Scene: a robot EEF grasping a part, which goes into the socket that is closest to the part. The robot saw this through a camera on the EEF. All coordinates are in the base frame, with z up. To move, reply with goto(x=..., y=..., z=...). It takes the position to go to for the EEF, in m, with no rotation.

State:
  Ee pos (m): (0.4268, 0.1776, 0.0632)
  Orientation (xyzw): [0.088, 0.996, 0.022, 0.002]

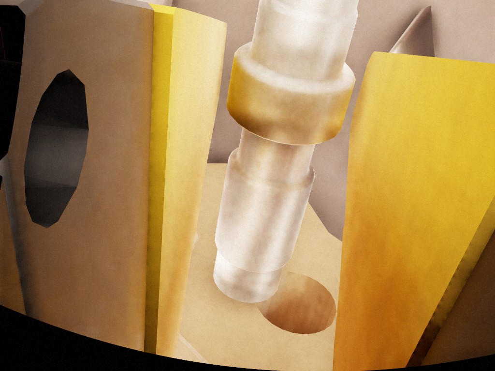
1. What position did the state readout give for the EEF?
(0.4268, 0.1776, 0.0632)
